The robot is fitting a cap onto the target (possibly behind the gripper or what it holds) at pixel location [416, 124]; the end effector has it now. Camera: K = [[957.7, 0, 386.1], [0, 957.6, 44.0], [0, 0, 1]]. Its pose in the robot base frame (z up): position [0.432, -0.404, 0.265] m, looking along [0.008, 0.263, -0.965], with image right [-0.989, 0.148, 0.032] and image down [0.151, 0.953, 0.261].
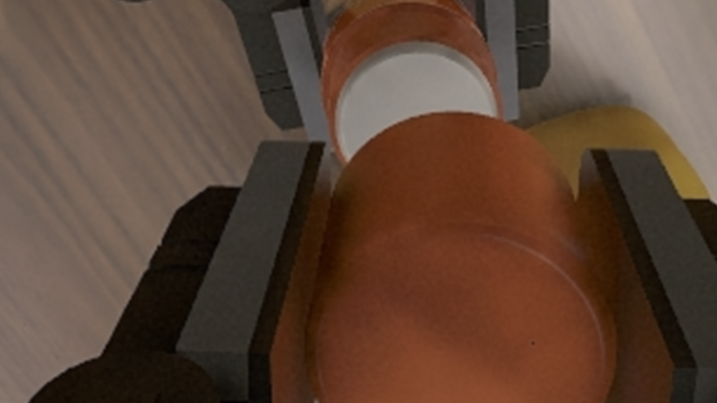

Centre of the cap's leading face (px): (452, 226)
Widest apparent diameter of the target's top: 163 px
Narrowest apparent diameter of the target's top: 151 px
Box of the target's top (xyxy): [335, 46, 497, 199]
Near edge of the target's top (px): (400, 47)
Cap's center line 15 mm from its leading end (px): (456, 301)
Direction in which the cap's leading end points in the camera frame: [0.04, -0.29, 0.96]
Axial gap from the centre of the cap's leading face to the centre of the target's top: 28.8 mm

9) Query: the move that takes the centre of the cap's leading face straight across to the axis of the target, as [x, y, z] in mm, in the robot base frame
[1.9, -1.7, 0.0]

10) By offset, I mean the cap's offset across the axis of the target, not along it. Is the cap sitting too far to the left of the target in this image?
No

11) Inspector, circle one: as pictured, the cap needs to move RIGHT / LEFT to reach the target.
Left

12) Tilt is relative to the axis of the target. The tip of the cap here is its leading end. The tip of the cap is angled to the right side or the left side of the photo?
It is angled to the right side.

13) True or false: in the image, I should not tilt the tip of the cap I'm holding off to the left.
False

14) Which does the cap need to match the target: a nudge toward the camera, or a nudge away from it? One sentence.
It needs a nudge toward the camera.

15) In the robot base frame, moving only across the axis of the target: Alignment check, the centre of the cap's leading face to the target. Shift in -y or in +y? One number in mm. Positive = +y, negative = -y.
-1.7

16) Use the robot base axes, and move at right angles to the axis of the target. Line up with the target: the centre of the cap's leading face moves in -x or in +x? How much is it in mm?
+x, 1.9 mm
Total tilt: 4°
